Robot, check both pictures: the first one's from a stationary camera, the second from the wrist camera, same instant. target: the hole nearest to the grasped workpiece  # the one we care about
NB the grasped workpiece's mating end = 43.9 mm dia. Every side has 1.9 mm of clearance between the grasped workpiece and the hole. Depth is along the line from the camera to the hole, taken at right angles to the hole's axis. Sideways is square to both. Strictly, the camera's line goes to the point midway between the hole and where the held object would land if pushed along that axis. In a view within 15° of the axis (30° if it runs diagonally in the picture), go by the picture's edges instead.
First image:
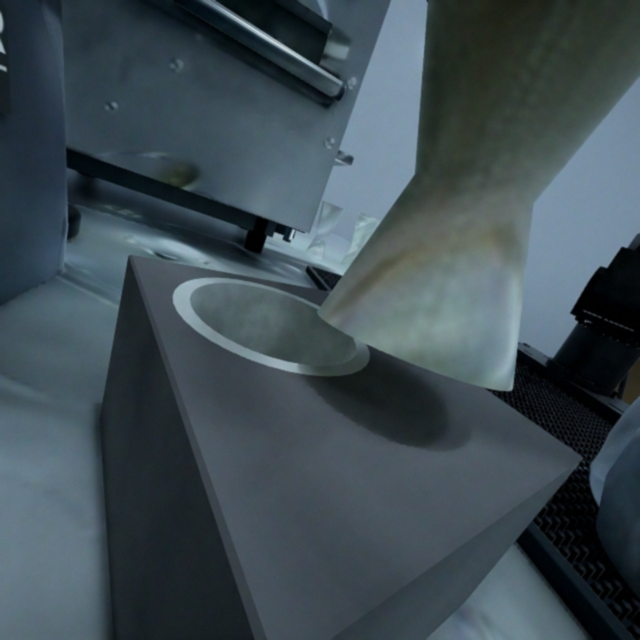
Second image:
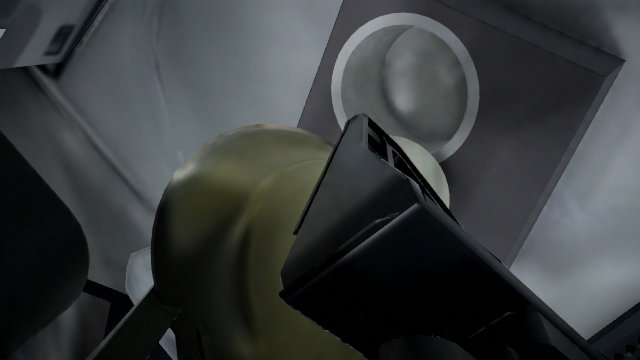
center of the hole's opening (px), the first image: (278, 318)
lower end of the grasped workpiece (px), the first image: (408, 343)
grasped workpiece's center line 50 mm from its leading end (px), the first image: (499, 118)
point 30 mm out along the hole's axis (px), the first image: (315, 214)
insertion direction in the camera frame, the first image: [-0.36, 0.88, 0.32]
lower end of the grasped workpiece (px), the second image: (387, 197)
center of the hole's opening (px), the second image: (401, 93)
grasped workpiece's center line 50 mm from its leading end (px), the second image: (342, 224)
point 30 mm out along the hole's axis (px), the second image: (366, 105)
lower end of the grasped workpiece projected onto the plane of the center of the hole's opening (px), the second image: (399, 189)
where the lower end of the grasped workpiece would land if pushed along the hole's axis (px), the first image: (386, 386)
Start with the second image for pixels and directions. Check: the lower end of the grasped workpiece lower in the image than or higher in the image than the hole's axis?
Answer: lower
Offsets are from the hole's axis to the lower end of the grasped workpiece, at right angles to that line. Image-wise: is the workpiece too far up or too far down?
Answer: Too far down
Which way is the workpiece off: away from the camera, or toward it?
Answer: away
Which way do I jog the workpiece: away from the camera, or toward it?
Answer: toward
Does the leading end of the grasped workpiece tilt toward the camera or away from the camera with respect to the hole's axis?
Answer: away
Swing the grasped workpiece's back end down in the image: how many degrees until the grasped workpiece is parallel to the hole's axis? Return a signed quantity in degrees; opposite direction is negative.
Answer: 2
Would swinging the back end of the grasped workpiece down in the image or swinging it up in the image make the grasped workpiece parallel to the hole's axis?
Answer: down
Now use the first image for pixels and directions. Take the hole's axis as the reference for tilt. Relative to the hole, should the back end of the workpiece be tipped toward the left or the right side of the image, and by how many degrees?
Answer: Toward the right side, 3 degrees
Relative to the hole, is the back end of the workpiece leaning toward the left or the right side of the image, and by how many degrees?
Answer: Toward the left side, 3 degrees
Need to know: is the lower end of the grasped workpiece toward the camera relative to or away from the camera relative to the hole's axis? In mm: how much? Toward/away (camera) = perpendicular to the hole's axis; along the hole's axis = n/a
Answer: toward, 13.2 mm
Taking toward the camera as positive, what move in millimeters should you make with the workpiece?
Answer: -13.2 mm
